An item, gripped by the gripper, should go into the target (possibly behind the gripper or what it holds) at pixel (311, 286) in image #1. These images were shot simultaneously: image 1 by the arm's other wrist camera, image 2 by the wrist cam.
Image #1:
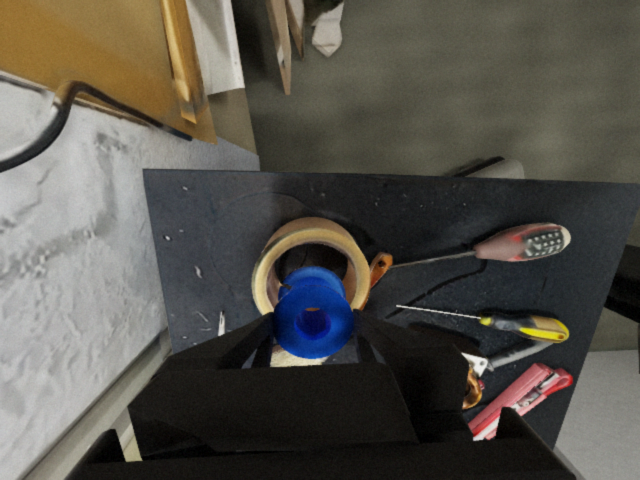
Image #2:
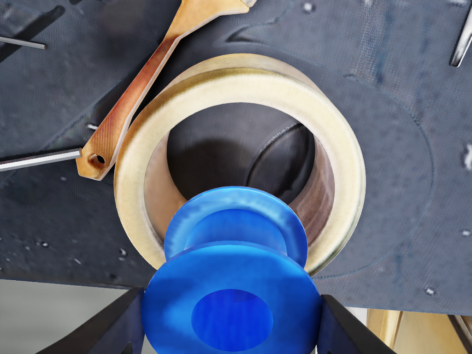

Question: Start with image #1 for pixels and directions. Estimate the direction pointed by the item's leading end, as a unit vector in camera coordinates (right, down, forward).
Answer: [-0.04, -0.25, 0.97]

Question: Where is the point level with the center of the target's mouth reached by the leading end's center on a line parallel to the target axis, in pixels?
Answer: (311,280)

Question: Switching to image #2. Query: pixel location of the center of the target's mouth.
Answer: (239,198)

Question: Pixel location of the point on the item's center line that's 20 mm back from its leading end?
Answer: (234,287)

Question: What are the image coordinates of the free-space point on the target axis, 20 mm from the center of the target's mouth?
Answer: (238,221)

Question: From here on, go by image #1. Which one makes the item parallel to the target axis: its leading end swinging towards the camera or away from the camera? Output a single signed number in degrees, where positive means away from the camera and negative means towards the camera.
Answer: -2

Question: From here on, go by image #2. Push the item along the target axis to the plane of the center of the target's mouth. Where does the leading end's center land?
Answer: (237,211)

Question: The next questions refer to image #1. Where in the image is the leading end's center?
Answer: (312,297)

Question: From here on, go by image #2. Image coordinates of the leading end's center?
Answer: (235,249)

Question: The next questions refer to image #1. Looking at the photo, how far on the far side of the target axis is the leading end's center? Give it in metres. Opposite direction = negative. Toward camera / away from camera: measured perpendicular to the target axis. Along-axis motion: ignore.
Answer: -0.0062

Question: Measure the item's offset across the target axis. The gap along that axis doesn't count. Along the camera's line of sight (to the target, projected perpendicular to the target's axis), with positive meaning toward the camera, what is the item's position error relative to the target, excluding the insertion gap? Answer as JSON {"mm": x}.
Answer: {"mm": 6.2}

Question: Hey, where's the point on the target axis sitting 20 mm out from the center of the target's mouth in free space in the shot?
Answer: (311,298)
